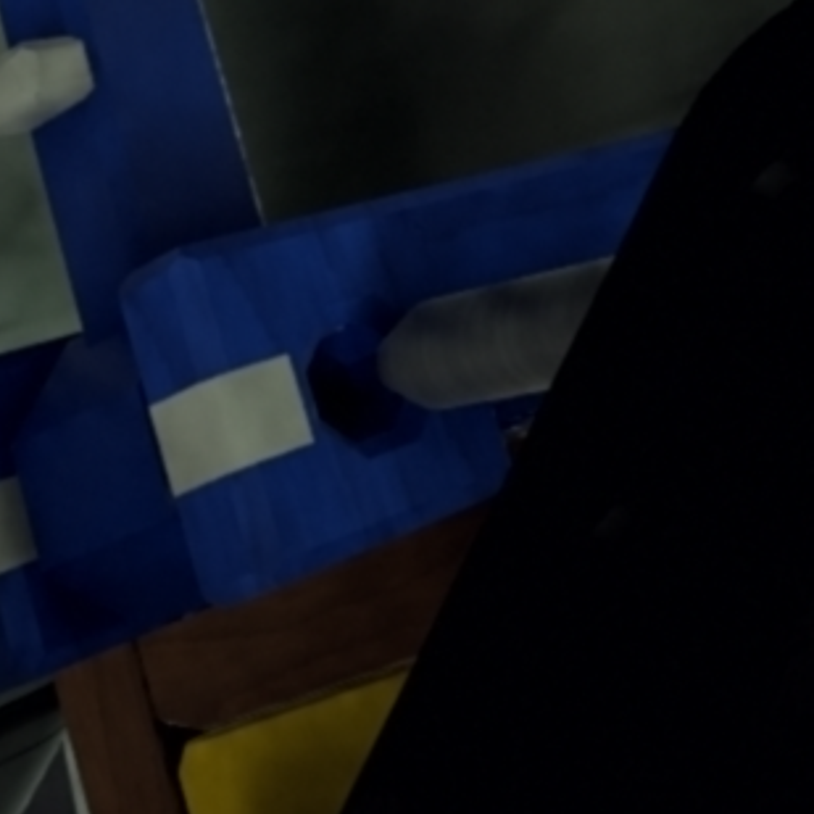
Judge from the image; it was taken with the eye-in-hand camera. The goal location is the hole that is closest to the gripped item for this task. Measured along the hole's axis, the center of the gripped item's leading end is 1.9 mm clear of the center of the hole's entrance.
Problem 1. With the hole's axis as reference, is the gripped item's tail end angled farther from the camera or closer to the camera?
Closer
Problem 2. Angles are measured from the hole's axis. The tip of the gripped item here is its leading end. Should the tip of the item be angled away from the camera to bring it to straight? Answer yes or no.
no
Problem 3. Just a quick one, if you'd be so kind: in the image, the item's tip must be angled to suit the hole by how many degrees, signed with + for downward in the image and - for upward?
+7.2°
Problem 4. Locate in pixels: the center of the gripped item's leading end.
(394, 362)
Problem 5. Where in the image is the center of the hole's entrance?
(369, 374)
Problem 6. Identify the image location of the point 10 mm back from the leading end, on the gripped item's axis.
(505, 339)
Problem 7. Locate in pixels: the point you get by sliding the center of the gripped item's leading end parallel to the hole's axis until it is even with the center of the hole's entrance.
(372, 372)
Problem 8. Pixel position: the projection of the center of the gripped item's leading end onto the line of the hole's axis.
(391, 365)
